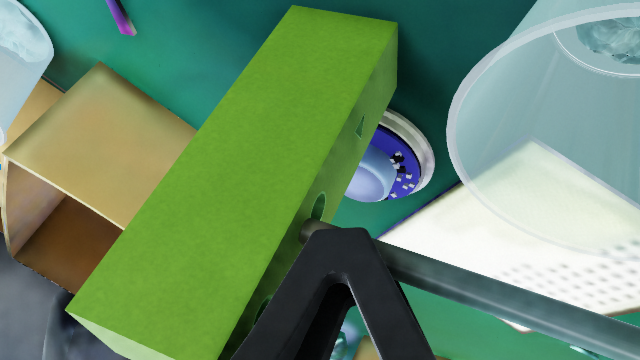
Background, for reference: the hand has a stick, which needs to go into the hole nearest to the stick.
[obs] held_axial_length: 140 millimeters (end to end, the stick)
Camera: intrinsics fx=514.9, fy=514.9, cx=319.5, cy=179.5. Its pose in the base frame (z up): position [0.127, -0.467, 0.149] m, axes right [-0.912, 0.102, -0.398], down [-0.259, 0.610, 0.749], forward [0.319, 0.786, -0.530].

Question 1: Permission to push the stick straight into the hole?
No. Tilt the stick's rear end 5.9 degrees away from the camera, pivoting on its leading end. Shift the stick 6.7 mm up in the image and 9.6 mm away from the camera. Then guide it straight in.
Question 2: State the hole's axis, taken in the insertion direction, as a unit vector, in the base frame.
[1.00, 0.00, 0.00]
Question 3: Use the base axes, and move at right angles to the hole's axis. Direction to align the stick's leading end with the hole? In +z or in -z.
-z
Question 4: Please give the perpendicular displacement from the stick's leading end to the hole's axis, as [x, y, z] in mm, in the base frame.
[0.0, 5.1, -10.5]
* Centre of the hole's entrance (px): [317, 210]
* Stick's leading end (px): [304, 231]
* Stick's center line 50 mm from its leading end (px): [484, 293]
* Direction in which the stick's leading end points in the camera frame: [-0.87, -0.26, 0.42]
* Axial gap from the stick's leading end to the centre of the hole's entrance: 1.1 mm
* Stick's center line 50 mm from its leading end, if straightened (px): [486, 289]
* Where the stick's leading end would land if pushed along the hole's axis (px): [300, 229]
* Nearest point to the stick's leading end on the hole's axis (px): [321, 211]
